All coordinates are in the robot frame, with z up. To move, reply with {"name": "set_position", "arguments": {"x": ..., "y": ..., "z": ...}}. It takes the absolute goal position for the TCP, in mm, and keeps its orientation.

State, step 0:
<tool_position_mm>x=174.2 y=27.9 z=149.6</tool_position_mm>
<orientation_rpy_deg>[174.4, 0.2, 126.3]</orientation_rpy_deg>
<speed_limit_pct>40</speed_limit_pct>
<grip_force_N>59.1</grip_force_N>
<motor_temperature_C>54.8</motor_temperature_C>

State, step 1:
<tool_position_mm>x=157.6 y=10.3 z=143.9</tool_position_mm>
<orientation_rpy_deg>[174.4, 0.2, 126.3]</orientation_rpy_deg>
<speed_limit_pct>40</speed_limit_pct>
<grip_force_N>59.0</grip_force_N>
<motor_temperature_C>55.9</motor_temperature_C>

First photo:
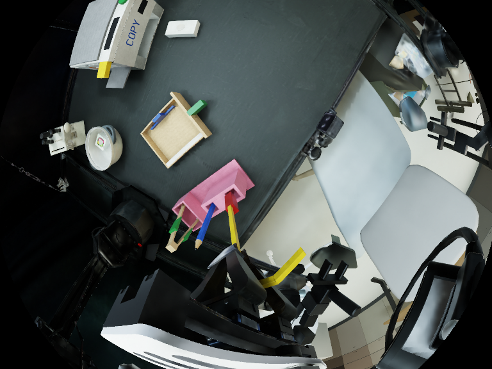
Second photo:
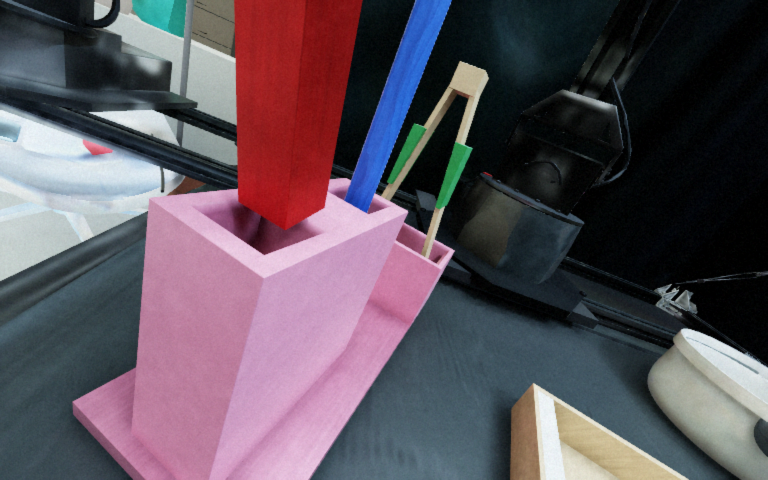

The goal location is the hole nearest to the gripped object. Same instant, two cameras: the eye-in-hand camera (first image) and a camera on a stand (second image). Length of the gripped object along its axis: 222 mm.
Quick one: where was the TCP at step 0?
x=174.2 y=27.9 z=149.6
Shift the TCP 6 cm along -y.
{"name": "set_position", "arguments": {"x": 157.6, "y": -49.7, "z": 143.9}}
